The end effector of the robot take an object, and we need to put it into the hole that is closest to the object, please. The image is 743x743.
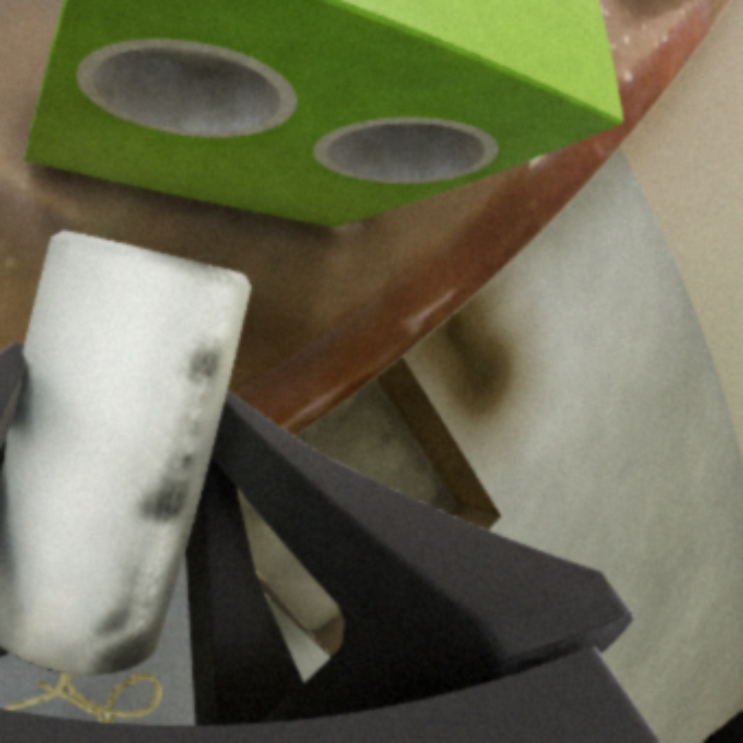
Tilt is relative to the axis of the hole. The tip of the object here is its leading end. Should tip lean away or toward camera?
away

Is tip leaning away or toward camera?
toward

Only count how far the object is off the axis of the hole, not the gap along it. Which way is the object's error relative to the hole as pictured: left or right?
Left

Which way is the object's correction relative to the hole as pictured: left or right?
Right

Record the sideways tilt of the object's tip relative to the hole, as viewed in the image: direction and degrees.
Right, 5°

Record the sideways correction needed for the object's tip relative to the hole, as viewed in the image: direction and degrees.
Left, 5°

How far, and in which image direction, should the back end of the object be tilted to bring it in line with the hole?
5° to the right
